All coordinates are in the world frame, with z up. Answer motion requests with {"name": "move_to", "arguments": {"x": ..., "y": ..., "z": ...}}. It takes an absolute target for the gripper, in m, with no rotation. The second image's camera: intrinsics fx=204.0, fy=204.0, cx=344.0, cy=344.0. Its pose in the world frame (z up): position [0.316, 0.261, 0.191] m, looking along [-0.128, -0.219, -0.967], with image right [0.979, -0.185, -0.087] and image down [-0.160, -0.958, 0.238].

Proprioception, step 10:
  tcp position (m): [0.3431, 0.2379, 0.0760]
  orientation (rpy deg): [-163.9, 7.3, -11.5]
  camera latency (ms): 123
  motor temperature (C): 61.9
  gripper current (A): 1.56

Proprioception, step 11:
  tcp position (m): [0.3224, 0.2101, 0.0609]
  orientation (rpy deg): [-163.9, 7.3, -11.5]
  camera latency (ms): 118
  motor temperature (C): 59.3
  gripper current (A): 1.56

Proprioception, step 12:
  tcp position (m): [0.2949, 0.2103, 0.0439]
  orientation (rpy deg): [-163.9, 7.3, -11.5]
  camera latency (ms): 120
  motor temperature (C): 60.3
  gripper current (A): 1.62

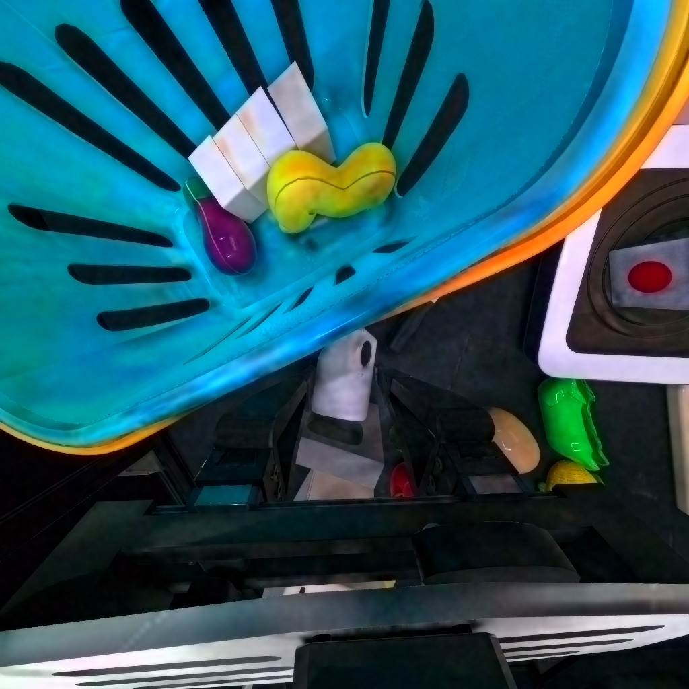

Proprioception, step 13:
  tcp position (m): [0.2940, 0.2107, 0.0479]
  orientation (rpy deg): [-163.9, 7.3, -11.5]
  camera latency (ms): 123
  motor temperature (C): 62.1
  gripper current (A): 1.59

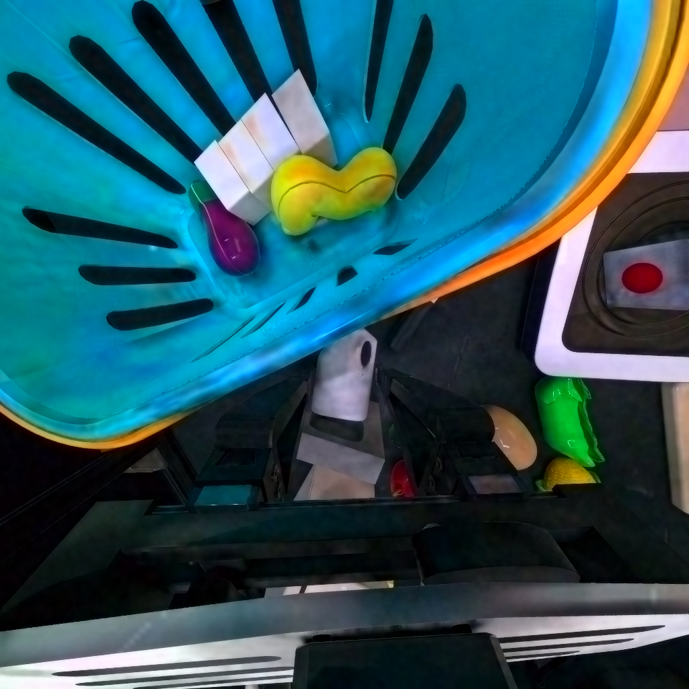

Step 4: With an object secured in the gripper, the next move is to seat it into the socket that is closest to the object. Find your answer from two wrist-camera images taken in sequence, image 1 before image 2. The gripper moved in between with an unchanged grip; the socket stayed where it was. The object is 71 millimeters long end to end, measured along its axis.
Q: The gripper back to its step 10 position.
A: {"name": "move_to", "arguments": {"x": 0.3431, "y": 0.2379, "z": 0.0760}}
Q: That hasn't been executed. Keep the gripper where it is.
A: {"name": "move_to", "arguments": {"x": 0.2940, "y": 0.2107, "z": 0.0479}}
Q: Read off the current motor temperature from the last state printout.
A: 62.1 C
